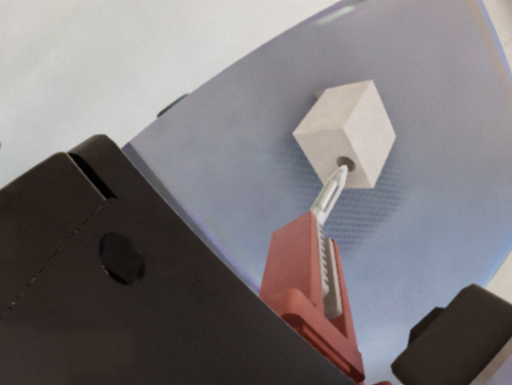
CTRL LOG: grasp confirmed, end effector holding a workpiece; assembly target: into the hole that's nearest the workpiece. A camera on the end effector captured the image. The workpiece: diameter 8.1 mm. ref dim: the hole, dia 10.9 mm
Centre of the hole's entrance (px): [346, 164]
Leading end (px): [345, 165]
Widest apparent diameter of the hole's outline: 21 px
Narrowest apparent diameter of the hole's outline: 13 px
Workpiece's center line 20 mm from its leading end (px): [331, 191]
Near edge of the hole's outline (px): [349, 158]
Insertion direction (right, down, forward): [0.48, -0.73, 0.48]
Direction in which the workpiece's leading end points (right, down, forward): [0.46, -0.67, 0.58]
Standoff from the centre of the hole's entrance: 6 mm
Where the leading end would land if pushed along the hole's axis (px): [349, 158]
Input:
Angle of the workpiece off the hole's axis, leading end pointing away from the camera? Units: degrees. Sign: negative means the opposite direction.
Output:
6
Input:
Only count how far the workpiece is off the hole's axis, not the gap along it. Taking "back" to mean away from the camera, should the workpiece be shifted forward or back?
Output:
back
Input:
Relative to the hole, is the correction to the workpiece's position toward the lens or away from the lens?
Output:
Away from the lens
